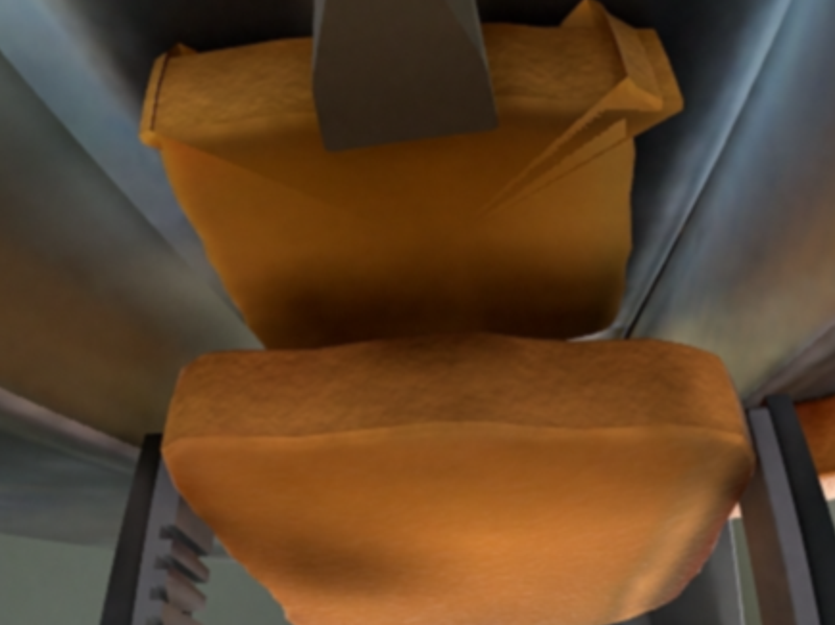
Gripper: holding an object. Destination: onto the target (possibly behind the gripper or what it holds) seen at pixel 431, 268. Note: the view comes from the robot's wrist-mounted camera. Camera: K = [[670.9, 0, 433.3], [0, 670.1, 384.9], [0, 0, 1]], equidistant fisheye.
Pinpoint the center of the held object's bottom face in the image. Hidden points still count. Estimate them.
(474, 500)
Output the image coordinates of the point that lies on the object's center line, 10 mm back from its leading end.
(476, 555)
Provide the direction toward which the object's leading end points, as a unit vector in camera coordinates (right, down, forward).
[-0.01, -0.83, 0.56]
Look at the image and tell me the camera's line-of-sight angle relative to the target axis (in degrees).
63
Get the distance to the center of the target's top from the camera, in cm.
9.9 cm
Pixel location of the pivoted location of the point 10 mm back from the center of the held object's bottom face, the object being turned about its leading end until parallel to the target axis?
(480, 558)
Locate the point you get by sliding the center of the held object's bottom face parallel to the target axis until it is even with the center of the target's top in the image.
(457, 332)
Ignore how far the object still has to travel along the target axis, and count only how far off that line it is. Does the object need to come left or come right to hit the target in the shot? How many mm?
Left, 3 mm
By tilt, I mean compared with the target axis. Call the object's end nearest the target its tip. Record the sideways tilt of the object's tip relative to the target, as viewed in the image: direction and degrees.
Right, 3°
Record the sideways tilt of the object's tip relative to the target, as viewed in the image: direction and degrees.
Right, 3°
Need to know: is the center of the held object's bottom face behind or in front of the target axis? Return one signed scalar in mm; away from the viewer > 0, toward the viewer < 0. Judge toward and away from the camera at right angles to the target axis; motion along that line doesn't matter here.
26
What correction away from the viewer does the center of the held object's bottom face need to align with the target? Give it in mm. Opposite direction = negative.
-26
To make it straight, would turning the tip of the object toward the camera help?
Yes
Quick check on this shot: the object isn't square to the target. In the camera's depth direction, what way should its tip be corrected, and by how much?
Toward the camera, 17°
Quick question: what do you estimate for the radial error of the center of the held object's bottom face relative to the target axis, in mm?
26
